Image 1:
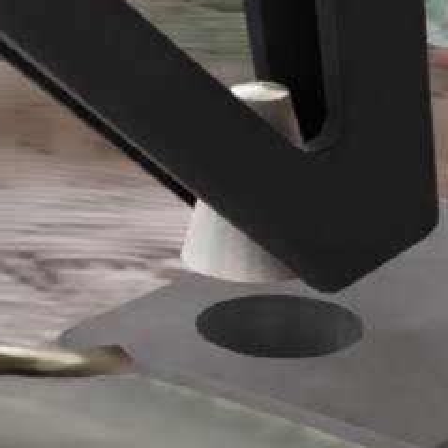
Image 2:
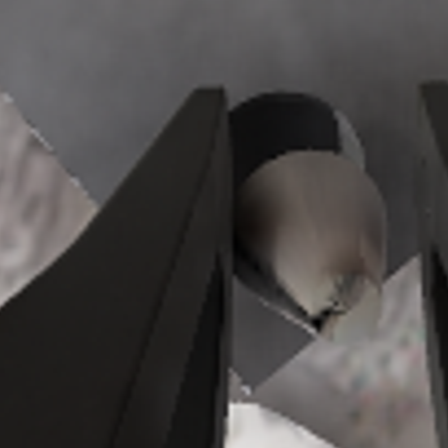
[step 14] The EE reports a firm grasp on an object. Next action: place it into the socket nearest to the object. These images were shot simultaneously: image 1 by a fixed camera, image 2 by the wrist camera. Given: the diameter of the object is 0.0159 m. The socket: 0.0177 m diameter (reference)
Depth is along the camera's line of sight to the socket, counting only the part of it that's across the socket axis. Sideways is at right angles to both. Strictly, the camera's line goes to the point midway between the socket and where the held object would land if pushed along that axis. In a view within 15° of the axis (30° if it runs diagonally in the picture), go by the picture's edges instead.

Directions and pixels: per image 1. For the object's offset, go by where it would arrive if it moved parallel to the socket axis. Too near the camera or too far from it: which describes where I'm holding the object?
Too near the camera.
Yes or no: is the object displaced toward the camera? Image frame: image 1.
Yes
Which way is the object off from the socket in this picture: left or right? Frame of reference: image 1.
left
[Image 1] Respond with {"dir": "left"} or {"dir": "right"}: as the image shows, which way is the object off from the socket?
{"dir": "left"}
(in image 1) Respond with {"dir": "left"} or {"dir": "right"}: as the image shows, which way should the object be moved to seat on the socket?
{"dir": "right"}
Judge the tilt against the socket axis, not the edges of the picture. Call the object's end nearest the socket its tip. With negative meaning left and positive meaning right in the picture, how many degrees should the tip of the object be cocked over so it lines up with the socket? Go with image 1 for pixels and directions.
-2°
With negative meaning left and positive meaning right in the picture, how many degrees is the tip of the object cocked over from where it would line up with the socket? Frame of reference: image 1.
2°
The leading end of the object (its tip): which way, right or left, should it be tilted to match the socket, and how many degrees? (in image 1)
Left, 2°
